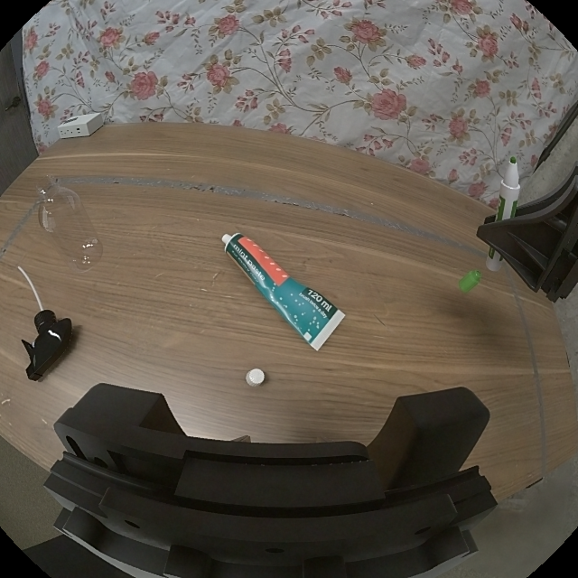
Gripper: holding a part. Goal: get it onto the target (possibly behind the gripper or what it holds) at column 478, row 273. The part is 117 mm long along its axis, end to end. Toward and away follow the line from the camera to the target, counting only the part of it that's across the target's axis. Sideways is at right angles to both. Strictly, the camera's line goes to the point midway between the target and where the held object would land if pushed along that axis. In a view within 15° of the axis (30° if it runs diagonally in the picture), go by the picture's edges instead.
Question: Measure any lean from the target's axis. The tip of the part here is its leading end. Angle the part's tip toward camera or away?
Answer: toward
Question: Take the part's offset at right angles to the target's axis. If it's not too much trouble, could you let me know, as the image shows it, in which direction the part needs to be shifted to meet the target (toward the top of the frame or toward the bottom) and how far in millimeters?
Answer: Toward the top of the frame, 4.4 mm
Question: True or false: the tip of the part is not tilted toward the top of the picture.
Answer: True
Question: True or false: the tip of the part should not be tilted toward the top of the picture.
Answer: False
